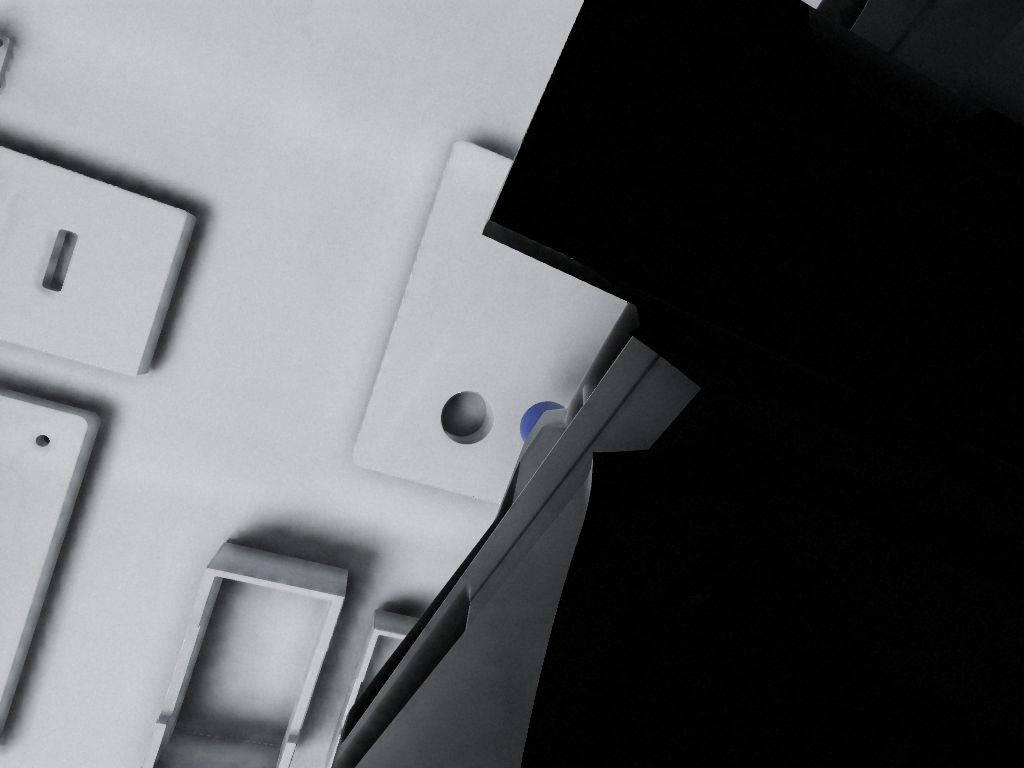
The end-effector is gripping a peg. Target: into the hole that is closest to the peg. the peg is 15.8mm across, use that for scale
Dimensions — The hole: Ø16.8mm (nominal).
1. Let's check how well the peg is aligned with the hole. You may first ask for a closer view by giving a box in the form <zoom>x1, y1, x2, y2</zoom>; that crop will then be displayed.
<zoom>410, 250, 680, 520</zoom>
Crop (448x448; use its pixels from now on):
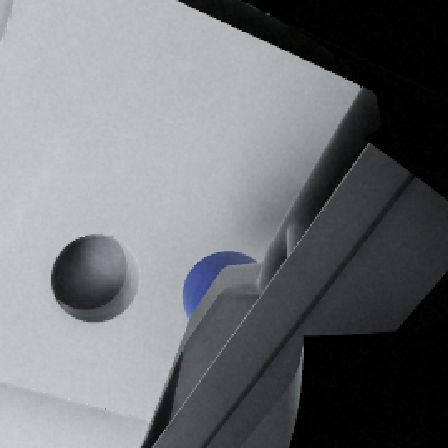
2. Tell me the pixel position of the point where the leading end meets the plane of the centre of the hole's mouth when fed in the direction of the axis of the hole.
[195, 276]
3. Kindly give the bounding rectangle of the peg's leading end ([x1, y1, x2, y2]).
[182, 250, 270, 337]
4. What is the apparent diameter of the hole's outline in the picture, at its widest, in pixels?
89
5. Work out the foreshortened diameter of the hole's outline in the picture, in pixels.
85
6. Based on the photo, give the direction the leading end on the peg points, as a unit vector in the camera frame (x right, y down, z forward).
[-0.11, -0.18, 0.98]
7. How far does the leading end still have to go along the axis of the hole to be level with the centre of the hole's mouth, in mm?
Hard to tell from nearly end-on: about 19 to 39 mm. A look from the side would help.
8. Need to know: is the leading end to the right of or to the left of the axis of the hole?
Right
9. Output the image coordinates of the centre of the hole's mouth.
[96, 278]
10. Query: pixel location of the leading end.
[226, 294]
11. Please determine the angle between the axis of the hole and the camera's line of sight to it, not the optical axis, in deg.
12
